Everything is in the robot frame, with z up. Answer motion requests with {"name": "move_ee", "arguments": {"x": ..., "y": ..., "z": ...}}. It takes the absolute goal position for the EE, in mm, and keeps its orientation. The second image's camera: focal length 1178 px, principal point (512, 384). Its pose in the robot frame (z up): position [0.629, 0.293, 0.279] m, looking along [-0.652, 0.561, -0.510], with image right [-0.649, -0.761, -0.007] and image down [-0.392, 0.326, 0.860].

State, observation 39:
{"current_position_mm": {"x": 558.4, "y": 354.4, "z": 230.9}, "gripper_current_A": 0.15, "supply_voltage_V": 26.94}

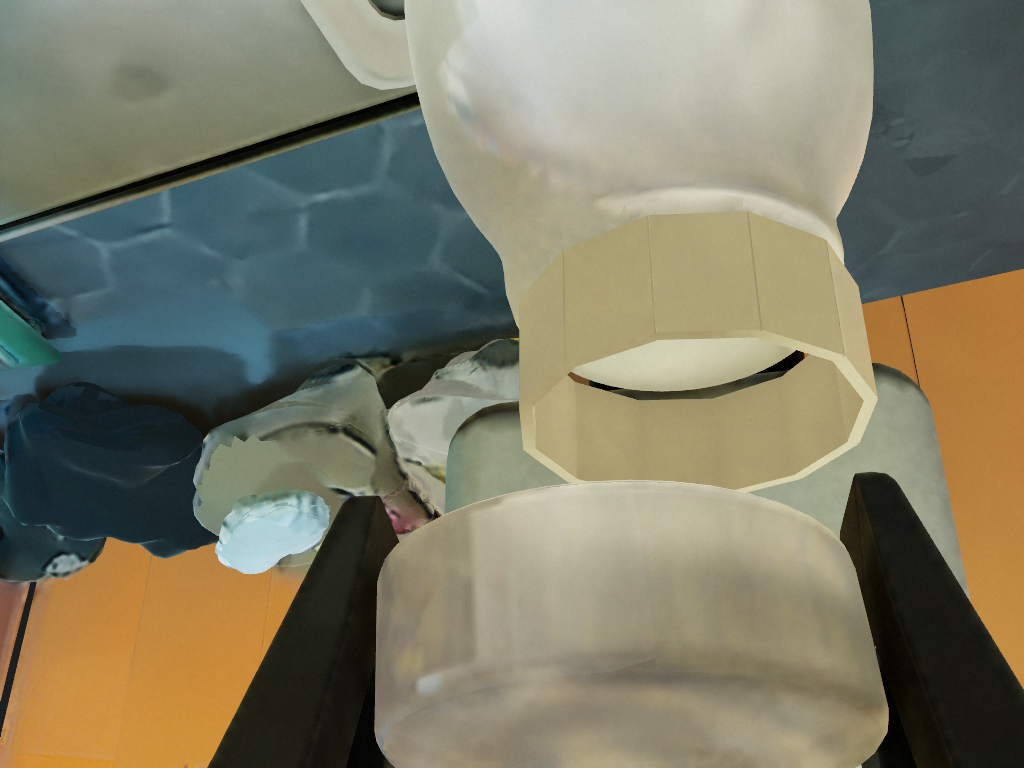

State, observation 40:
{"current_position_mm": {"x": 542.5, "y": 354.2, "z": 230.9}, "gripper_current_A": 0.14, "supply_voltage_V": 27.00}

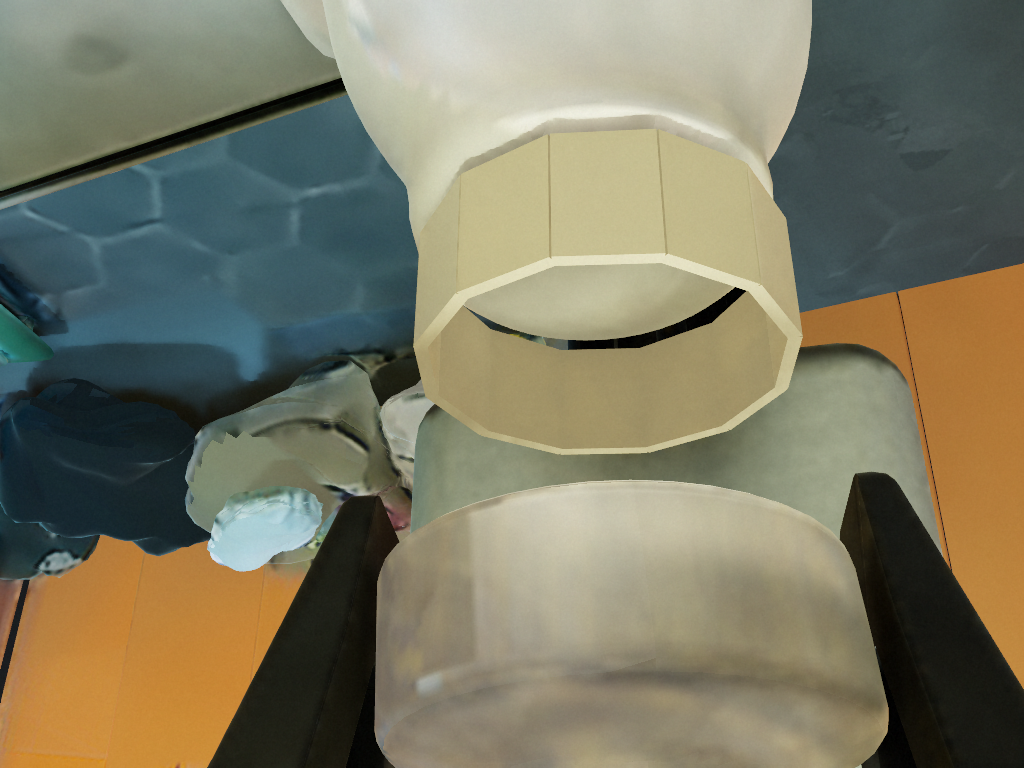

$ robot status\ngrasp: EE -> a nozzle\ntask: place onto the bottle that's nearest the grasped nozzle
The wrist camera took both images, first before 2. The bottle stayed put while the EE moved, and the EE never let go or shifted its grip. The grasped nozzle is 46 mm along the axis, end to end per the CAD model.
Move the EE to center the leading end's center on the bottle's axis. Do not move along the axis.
{"name": "move_ee", "arguments": {"x": 544.6, "y": 352.5, "z": 230.9}}

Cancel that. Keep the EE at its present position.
{"name": "move_ee", "arguments": {"x": 542.5, "y": 354.2, "z": 230.9}}

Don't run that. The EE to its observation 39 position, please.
{"name": "move_ee", "arguments": {"x": 558.4, "y": 354.4, "z": 230.9}}
